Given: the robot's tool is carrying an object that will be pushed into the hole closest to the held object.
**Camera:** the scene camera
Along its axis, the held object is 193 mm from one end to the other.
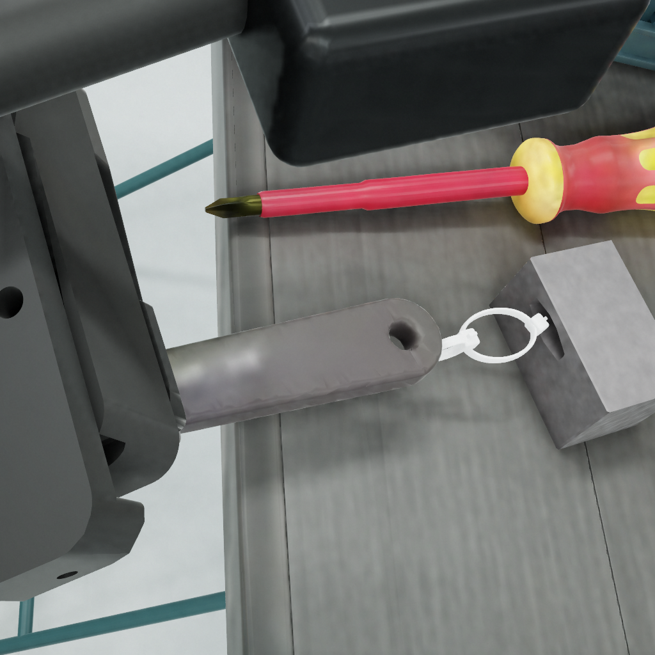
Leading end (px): (547, 323)
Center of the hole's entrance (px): (546, 329)
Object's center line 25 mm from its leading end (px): (472, 340)
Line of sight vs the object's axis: 51°
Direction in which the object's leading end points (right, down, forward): [0.88, -0.19, 0.44]
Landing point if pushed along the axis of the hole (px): (547, 323)

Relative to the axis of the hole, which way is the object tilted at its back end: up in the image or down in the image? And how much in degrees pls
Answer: 0°

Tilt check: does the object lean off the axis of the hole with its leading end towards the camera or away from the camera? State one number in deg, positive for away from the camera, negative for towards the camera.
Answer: 2

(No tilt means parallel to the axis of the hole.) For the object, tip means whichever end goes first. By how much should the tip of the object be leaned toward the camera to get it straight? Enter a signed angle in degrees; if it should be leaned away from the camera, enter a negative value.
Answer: 2°
